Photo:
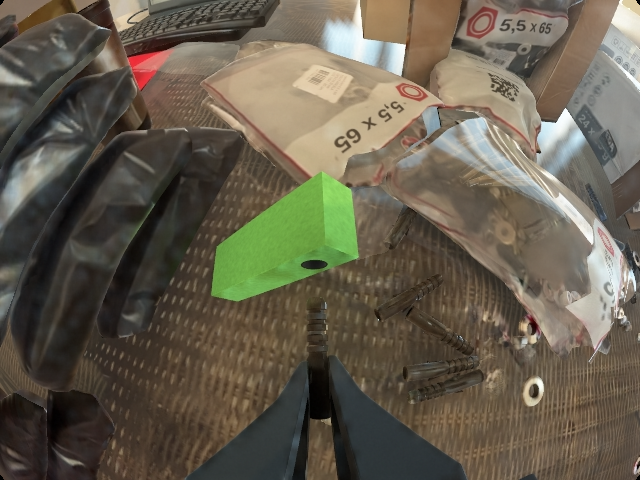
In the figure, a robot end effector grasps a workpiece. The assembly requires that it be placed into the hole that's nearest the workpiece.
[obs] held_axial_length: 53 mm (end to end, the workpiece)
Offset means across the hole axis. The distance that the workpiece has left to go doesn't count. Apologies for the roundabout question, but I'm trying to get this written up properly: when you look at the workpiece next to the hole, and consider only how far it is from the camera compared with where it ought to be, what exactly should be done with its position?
Move it closer to the camera
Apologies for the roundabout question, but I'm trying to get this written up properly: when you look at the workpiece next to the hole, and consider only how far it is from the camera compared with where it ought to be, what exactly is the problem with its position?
It's too far from the camera
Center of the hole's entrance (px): [314, 264]
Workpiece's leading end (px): [315, 298]
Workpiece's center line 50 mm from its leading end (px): [320, 410]
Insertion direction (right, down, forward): [-0.03, -0.90, 0.44]
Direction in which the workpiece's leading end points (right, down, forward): [-0.04, -0.92, 0.39]
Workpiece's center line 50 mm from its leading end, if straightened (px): [319, 411]
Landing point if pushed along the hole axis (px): [315, 271]
